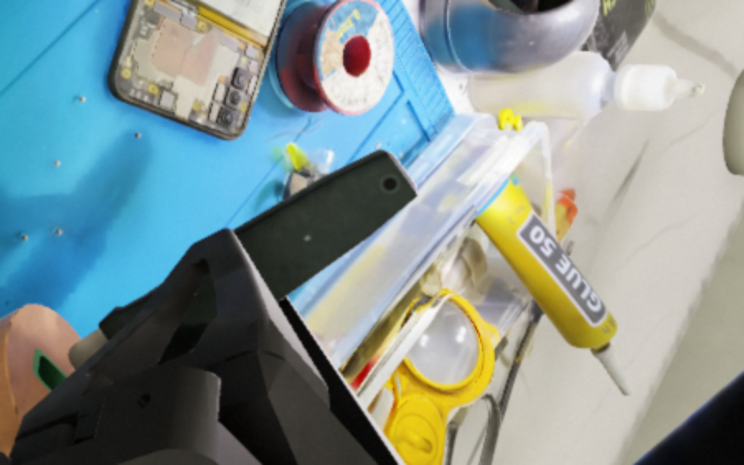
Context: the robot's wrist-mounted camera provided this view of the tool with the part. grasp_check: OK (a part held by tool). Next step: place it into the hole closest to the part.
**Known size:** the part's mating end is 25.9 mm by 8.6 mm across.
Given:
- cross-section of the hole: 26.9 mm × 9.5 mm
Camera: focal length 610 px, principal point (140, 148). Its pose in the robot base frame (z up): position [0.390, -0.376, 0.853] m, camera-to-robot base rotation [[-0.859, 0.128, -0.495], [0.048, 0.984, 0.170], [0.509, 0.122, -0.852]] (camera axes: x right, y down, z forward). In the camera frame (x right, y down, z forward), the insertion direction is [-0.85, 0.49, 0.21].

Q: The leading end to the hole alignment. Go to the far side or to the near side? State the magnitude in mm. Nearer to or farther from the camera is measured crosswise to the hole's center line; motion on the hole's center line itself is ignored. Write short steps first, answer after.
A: Leading end at (81, 378), hole at (64, 389)
Gap along the axis ≈ 3.1 mm
Pushed straight in, it lands at (73, 382)
Its miss has a component of 11.4 px to the far side
Scale that way ≈ 1.49 px/mm
Offset = 11.4 / 1.49 = 7.7 mm
=> near side, 7.7 mm
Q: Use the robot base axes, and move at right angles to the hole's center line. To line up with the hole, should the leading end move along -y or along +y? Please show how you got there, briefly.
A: Move toward the bottom of the picture ≈ 0.7 mm, along [-0.11, 0.82, 0.56]
Move to the far side ≈ -7.6 mm, along [-0.72, 0.32, -0.61]
y: 0.7 × 0.82 + -7.6 × 0.32 = -1.9 mm
=> -y
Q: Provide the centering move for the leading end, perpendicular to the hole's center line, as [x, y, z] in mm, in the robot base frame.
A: [5.4, -1.9, 5.1]
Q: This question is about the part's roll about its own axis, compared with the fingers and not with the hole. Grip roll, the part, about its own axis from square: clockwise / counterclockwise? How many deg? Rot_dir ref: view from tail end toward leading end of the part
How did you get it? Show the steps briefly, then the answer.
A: Across its leading end, its midline runs from (64, 355) to (98, 400)
Square in the fingers, that would run from (63, 360) to (99, 395)
So it's rolled about 16° clockwise
=> clockwise, 16 degrees
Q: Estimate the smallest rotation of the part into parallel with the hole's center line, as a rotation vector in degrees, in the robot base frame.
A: [-4, 2, -4]
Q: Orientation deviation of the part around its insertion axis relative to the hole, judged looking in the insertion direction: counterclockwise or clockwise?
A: clockwise
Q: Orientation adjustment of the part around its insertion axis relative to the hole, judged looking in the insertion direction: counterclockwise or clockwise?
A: counterclockwise
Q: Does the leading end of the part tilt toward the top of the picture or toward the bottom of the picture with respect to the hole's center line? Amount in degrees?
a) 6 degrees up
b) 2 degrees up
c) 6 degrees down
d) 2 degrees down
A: c
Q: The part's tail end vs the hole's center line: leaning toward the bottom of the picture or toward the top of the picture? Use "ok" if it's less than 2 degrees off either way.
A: up
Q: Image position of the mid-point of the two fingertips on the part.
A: (238, 267)
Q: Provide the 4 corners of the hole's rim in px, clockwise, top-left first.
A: (40, 352), (88, 400), (87, 425), (37, 376)
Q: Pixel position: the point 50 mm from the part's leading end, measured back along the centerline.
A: (206, 297)
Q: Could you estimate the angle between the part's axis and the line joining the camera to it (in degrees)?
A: 63 degrees
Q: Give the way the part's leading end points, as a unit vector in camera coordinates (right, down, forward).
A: [-0.80, 0.57, 0.19]
